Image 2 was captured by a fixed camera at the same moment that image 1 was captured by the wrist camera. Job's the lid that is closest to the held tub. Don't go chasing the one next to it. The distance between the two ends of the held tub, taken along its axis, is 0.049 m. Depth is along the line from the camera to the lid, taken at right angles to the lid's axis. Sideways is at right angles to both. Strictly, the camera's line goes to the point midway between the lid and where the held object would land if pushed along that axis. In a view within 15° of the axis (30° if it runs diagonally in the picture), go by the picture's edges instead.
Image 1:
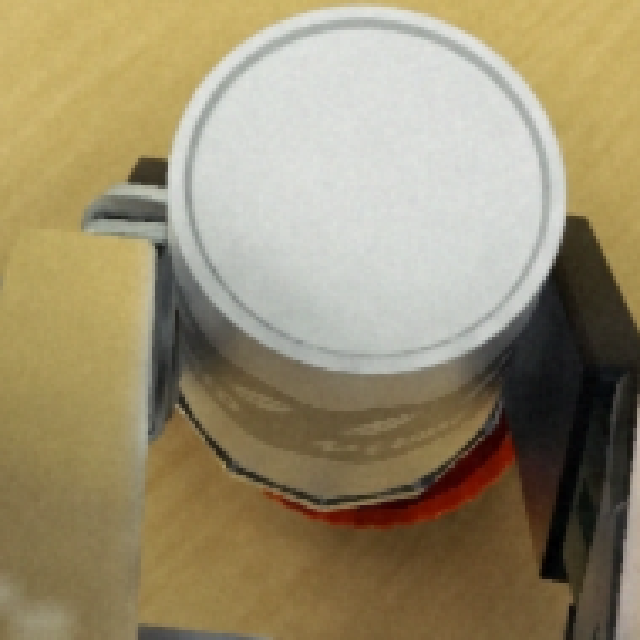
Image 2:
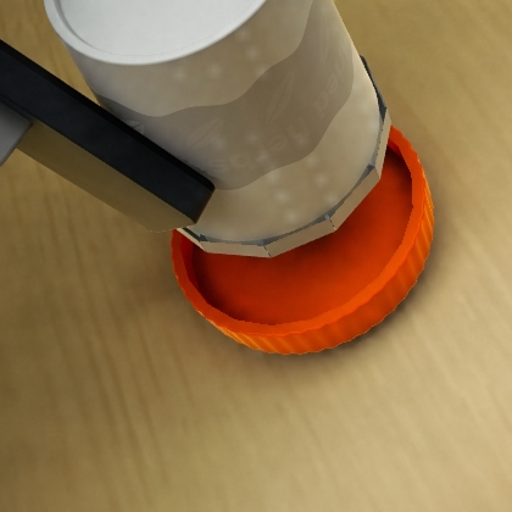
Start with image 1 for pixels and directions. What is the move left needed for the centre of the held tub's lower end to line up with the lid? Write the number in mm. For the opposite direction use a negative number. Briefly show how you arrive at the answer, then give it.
Lower end at (341, 325), lid at (373, 334)
Gap along the axis ≈ 15.4 mm
Pushed straight in, it lands at (338, 343)
Its miss has a component of 34.4 px left
Scale that way ≈ 7.11 px/mm
Offset = 34.4 / 7.11 = 4.8 mm
Answer: -4.8
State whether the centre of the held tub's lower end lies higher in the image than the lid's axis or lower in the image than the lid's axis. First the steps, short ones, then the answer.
Lower end at (341, 325), lid at (373, 334)
Gap along the axis ≈ 15.4 mm
Pushed straight in, it lands at (338, 343)
Its miss has a component of 9.7 px down in the image
Scale that way ≈ 7.17 px/mm
Offset = 9.7 / 7.17 = 1.4 mm
Answer: lower
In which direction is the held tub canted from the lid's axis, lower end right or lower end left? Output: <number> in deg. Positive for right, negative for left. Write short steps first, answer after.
Lower end at (341, 325)
30 mm back along its center line: (356, 246)
If it were straight, that would be at (346, 279)
The difference has a component of 9.0 px right
At about 9.54 px/mm, that's 9.0 / 9.54 = 0.9 mm
Its top leans asin(0.9 / 30) = 2° that way, so its lower end points left
Answer: -2
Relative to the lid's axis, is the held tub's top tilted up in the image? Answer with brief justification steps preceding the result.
Lower end at (341, 325)
30 mm back along its center line: (356, 246)
If it were straight, that would be at (346, 279)
The difference has a component of 33.0 px up in the image
At about 9.42 px/mm, that's 33.0 / 9.42 = 3.5 mm
Its top leans asin(3.5 / 30) = 7° that way, so its lower end points down in the image
Answer: yes
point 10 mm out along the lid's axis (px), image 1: (376, 322)
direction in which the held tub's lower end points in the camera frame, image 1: [-0.09, 0.45, 0.89]
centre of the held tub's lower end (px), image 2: (266, 144)
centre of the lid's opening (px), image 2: (293, 213)
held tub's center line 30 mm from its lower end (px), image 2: (211, 41)
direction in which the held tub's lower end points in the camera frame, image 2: [0.22, 0.43, 0.88]
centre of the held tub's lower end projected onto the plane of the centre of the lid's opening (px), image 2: (296, 190)
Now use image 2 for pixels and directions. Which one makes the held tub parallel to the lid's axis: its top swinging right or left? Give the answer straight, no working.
left
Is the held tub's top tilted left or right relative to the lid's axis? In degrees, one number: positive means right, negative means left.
+3
